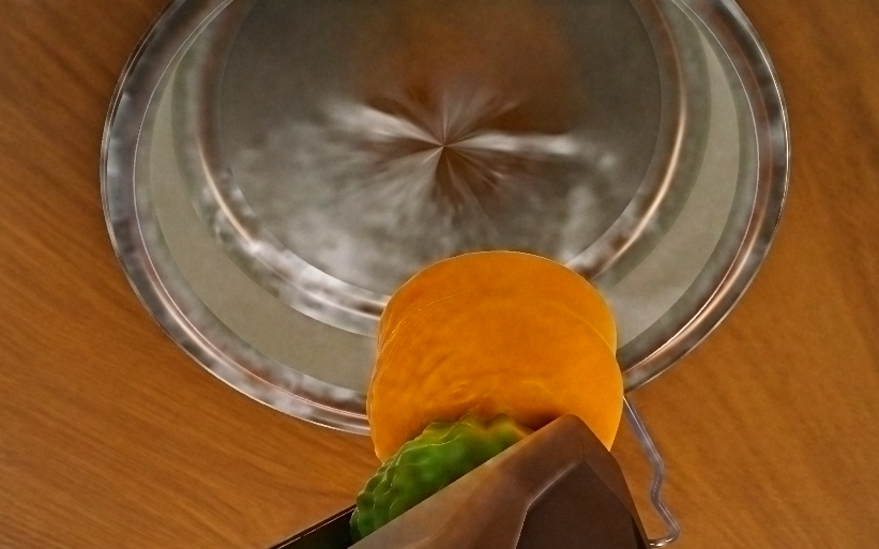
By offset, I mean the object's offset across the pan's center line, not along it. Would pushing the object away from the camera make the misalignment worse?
Yes
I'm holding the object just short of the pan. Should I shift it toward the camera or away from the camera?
I should shift it toward the camera.
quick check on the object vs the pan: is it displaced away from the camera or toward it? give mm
away from the camera, 17 mm
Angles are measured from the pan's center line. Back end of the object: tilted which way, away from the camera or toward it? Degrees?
Toward the camera, 6°
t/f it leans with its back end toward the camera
true
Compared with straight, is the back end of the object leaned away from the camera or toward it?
Toward the camera
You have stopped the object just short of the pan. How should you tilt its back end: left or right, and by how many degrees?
Right, 5°
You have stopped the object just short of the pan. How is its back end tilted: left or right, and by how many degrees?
Left, 5°
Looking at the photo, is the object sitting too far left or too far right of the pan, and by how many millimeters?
Too far right, 5 mm
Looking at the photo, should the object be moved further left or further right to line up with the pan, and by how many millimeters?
Further left, 5 mm
